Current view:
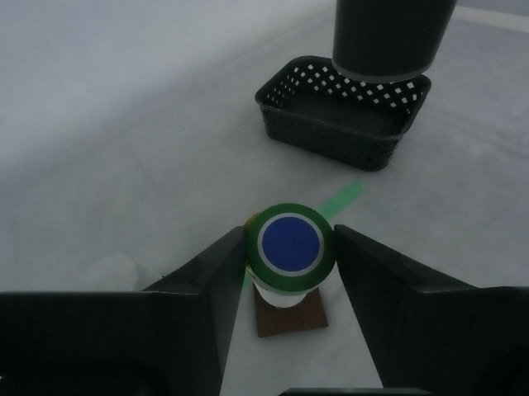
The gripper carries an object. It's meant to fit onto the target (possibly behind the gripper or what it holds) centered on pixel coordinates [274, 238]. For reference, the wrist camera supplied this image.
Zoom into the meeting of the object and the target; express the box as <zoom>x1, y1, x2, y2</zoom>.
<zoom>180, 170, 370, 360</zoom>
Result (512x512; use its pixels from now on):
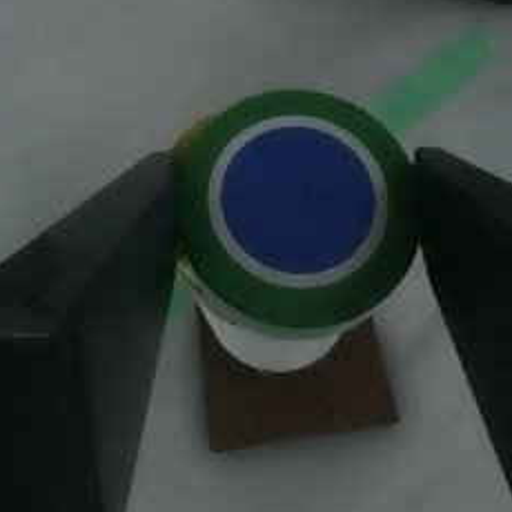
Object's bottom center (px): [292, 220]
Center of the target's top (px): [253, 185]
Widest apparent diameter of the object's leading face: 229 px
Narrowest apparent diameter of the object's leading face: 218 px
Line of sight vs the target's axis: 27°
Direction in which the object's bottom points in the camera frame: [0.03, 0.50, 0.86]
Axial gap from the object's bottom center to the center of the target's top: 6.2 mm
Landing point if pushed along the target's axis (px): [294, 234]
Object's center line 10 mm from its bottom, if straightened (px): [289, 196]

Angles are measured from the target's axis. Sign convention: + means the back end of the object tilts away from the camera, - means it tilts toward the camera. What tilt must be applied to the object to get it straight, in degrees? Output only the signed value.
+6

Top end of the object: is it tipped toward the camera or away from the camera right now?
toward

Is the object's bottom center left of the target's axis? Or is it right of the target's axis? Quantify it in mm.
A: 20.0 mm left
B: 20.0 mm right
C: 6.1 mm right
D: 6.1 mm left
C

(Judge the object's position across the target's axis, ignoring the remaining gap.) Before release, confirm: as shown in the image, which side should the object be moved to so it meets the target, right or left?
Left

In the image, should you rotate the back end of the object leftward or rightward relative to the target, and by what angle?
Leftward, 5°

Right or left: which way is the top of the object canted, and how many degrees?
Right, 5 degrees

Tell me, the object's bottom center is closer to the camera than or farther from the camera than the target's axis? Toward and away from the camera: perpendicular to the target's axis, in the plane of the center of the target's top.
Closer
